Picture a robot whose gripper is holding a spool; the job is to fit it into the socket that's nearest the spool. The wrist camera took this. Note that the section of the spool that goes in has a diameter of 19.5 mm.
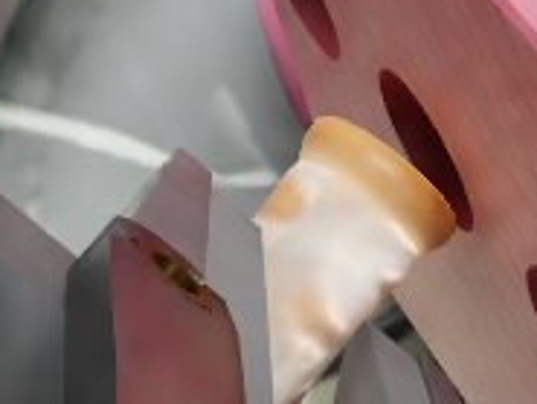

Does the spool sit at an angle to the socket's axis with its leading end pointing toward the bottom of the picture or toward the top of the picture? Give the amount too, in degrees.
21.3° up
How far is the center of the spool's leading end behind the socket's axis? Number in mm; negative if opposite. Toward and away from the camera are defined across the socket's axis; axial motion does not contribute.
0
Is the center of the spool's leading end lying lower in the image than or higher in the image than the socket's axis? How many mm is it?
0 mm
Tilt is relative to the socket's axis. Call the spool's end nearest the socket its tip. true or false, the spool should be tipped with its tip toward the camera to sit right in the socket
true
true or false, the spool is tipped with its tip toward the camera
false
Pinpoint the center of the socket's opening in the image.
[425, 151]
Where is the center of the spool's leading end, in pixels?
[389, 171]
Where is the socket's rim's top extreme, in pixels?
[380, 69]
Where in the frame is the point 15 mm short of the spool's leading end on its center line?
[303, 277]
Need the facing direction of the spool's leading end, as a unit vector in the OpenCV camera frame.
[0.63, -0.77, 0.08]
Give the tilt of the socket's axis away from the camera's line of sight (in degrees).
78.2
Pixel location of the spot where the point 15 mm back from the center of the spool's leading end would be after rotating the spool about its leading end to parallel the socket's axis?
[269, 238]
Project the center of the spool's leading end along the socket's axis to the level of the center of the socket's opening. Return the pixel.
[425, 151]
